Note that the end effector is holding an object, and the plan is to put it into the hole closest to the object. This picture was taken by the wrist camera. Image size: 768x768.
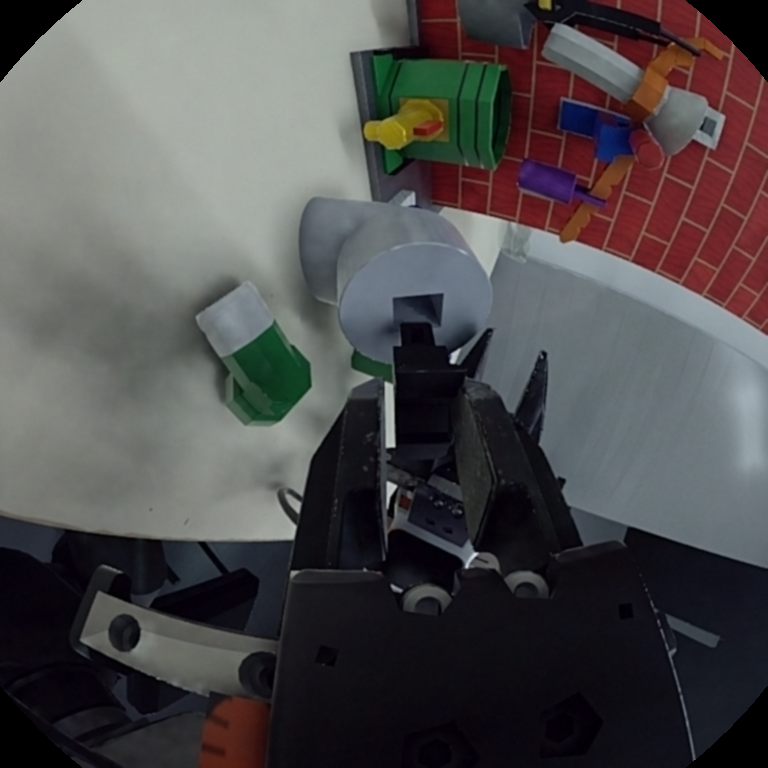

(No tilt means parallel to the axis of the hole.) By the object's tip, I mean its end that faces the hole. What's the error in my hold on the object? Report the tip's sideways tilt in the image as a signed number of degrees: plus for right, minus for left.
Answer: 5°

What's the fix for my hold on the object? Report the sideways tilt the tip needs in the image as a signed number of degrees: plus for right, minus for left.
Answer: -5°

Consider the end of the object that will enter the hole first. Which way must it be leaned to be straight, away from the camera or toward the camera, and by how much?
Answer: Toward the camera, 5°

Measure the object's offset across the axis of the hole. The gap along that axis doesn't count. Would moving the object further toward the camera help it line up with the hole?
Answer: Yes

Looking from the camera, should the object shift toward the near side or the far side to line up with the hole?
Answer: Near side

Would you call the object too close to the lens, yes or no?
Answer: No

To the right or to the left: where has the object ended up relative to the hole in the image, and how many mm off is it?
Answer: To the left, 3.0 mm
